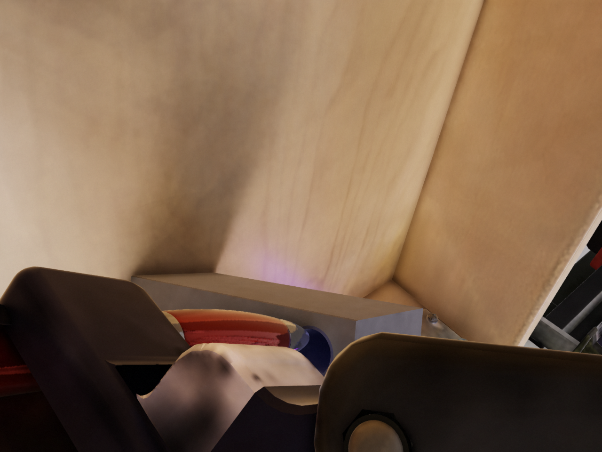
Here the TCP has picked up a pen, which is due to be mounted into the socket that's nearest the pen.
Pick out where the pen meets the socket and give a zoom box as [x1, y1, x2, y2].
[170, 250, 340, 420]
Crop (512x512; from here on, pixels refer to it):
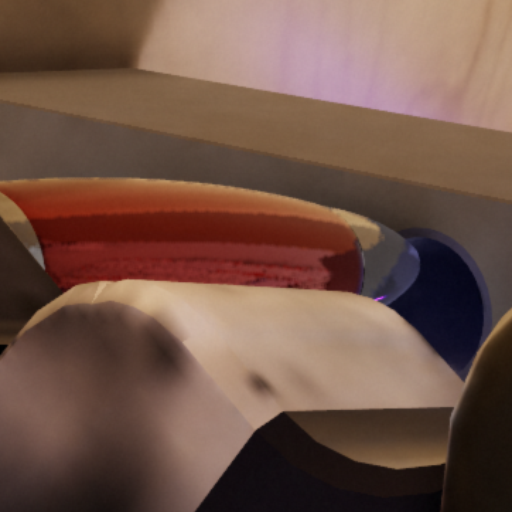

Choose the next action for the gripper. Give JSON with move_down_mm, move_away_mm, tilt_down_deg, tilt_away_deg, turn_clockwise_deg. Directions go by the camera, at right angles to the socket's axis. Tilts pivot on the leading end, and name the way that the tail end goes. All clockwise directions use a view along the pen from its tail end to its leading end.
{"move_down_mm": 4.1, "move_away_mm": 0.3, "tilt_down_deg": 4, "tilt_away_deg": 8, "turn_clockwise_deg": 0}

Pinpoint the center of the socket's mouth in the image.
[423, 309]

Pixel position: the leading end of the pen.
[402, 263]

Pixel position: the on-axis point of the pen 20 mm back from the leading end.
[273, 272]

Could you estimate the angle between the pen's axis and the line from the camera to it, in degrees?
29

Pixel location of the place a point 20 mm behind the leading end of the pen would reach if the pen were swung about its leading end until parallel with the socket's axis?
[249, 295]

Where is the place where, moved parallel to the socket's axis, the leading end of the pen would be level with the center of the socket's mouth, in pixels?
[415, 261]

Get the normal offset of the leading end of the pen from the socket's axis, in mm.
4.1
